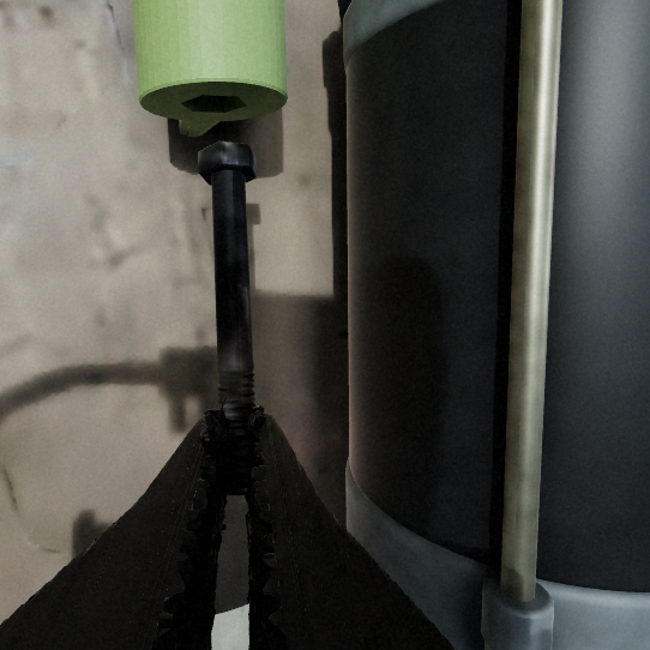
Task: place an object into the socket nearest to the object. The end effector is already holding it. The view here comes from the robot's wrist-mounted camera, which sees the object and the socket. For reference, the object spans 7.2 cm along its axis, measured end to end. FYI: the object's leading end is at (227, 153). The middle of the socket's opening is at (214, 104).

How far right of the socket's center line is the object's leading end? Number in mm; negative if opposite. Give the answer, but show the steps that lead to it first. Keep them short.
Leading end at (227, 153), socket at (214, 104)
Gap along the axis ≈ 10.5 mm
Pushed straight in, it lands at (225, 104)
Its miss has a component of 10.7 px right
Scale that way ≈ 4.59 px/mm
Offset = 10.7 / 4.59 = 2.3 mm
Answer: 2.3
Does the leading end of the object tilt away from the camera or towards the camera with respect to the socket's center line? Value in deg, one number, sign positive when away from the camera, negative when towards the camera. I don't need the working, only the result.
16
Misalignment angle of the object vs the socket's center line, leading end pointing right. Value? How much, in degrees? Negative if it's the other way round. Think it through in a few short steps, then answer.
Leading end at (227, 153)
50 mm back along its center line: (236, 381)
If it were straight, that would be at (237, 373)
The difference has a component of 2.3 px left
At about 4.56 px/mm, that's 2.3 / 4.56 = 0.5 mm
Its tail end leans asin(0.5 / 50) = 1° that way, so its leading end points right
Answer: 1
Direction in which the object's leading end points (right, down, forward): [-0.05, -0.99, 0.16]
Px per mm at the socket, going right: 4.6
